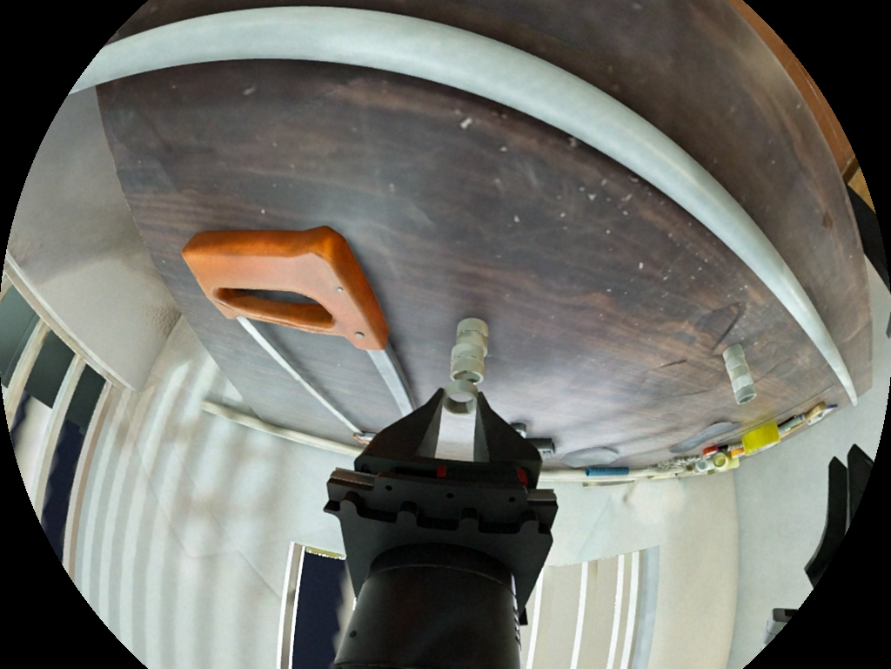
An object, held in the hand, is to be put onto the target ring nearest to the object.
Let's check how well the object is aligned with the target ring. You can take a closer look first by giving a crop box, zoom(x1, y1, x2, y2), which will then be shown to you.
zoom(410, 350, 510, 450)
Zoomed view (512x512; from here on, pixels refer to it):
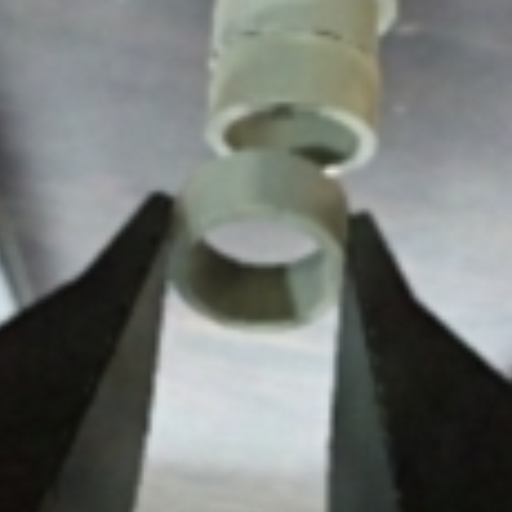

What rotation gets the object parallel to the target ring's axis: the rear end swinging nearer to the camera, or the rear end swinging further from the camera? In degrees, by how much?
22° further

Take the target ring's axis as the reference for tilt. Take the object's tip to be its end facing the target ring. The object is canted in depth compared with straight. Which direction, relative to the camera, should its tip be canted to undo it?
Toward the camera

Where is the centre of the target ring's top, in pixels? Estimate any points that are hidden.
x=291, y=141

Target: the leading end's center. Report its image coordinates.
x=263, y=213

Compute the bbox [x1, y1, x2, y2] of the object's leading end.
[176, 147, 350, 274]

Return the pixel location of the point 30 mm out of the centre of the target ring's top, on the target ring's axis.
x=275, y=371

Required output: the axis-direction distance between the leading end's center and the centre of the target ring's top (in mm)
9.9

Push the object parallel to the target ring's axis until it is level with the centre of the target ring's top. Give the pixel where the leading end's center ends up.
x=269, y=141

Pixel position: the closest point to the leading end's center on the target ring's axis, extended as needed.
x=286, y=214
